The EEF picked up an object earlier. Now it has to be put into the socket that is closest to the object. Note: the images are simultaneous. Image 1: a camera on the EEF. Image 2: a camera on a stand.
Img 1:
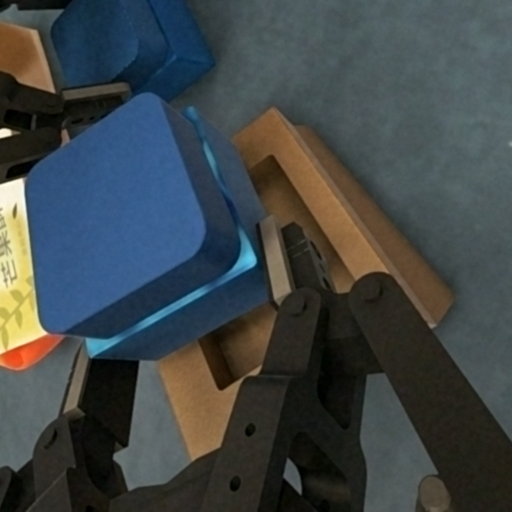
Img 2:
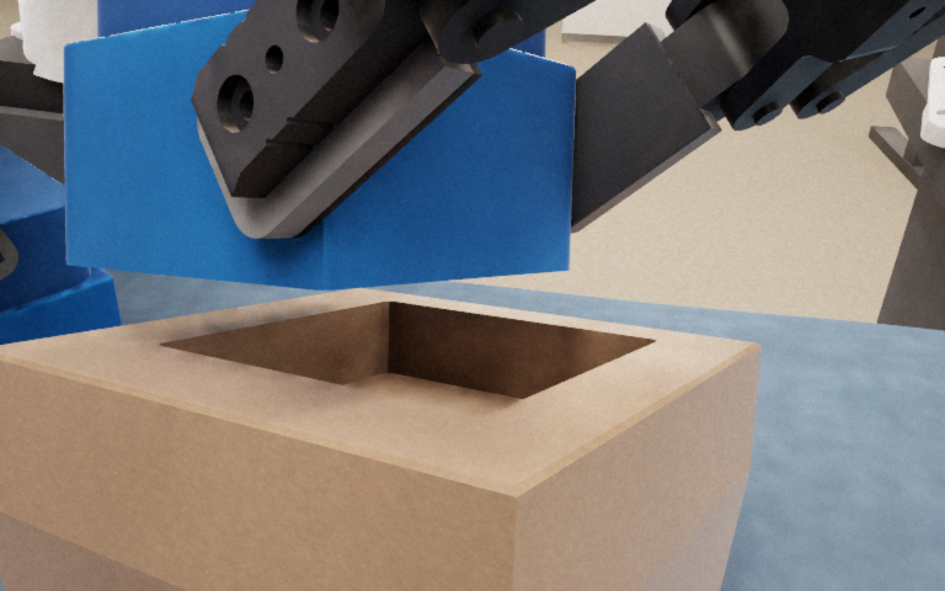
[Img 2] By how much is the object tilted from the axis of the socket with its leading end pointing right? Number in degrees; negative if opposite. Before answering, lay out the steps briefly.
Leading end at (328, 267)
10 mm back along its center line: (328, 211)
If it were straight, that would be at (328, 211)
The difference has a component of 0.7 px left
At about 5.73 px/mm, that's 0.7 / 5.73 = 0.1 mm
Its rear end leans asin(0.1 / 10) = 1° that way, so its leading end points right
Answer: +1

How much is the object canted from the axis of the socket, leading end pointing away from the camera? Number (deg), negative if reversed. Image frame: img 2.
-3

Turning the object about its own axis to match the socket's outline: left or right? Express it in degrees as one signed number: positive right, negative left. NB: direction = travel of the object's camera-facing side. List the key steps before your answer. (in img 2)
Across its leading end, its midline runs from (173, 276) to (439, 261)
Matched to the socket, that would run from (185, 277) to (429, 261)
So it's rolled about 5° left
Answer: +5

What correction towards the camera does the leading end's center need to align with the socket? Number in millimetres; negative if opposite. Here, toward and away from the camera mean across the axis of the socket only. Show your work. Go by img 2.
Img 2: leading end at (328, 267), socket at (423, 342)
Img 1: leading end at (196, 244), socket at (247, 263)
Let g be the gap along the axis, d the offset away from img 2's camera, and s the offset to the right in img 2
s ≈ -17.4 mm
In img 2 it looks 12.7 mm out along the axis: 0.98 g + 0.21 d + 0.01 s = 12.7
In img 1 it looks -1.7 mm across the axis (down is positive): -0.99 d + 0.11 s = -1.7
Solving: g = 13.2 mm, d = -0.2 mm
Answer: -0.2

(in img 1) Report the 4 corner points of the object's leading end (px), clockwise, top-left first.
(117, 214), (233, 141), (300, 283), (153, 363)

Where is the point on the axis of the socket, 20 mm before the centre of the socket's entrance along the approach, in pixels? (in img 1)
(224, 257)

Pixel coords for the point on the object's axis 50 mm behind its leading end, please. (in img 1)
(120, 211)

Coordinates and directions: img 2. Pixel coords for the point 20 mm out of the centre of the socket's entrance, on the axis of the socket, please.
(426, 232)

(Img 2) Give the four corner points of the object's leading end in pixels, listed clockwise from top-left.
(61, 264), (330, 254), (573, 270), (323, 290)

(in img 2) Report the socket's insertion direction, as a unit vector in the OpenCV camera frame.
[-0.04, 0.99, 0.15]

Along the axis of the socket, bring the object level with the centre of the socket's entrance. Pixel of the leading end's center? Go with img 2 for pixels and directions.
(327, 340)

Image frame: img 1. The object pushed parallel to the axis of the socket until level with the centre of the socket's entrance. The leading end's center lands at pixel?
(212, 249)

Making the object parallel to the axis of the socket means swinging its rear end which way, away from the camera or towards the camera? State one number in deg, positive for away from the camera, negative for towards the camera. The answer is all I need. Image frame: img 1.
0

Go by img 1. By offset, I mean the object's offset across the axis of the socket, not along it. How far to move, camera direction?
17.3 mm toward the camera.

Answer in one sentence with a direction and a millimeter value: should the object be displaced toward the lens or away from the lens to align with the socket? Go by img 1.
It should be displaced 17.3 mm toward the lens.
